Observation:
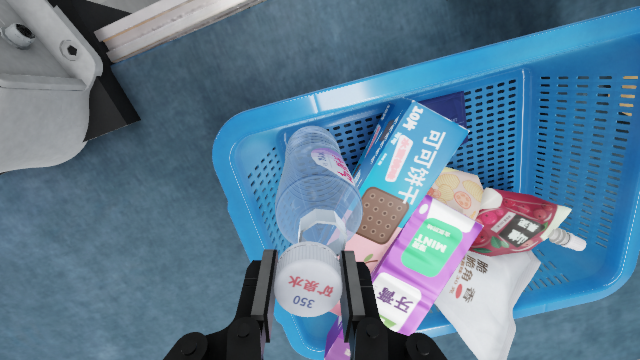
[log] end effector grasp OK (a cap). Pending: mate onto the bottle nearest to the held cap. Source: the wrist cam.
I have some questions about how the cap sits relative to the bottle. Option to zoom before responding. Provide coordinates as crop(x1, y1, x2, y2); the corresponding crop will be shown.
crop(220, 190, 370, 340)
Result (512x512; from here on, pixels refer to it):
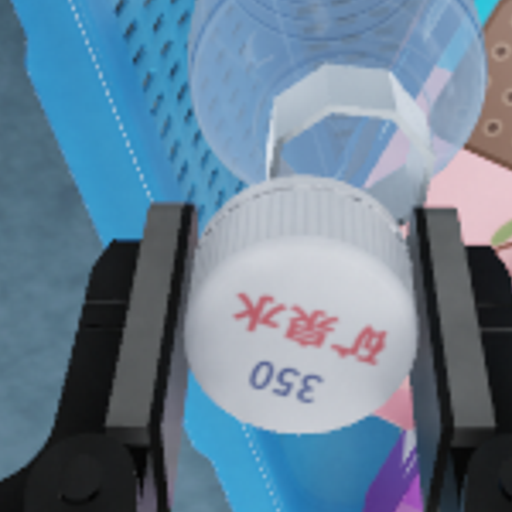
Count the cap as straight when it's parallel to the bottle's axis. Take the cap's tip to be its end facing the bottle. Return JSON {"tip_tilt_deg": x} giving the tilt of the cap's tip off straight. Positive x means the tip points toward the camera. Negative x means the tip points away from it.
{"tip_tilt_deg": -4}
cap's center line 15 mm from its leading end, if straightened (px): [304, 341]
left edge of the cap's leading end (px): [194, 275]
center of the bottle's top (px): [349, 178]
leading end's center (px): [302, 269]
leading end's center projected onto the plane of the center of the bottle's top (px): [301, 233]
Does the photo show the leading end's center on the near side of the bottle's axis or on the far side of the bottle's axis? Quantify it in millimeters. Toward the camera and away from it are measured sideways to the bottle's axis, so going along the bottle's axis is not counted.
far side, 9.9 mm
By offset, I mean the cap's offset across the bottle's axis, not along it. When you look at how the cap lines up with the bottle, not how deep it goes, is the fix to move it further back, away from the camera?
No
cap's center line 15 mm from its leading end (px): [301, 335]
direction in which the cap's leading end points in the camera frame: [-0.03, -0.31, 0.95]
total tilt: 5°
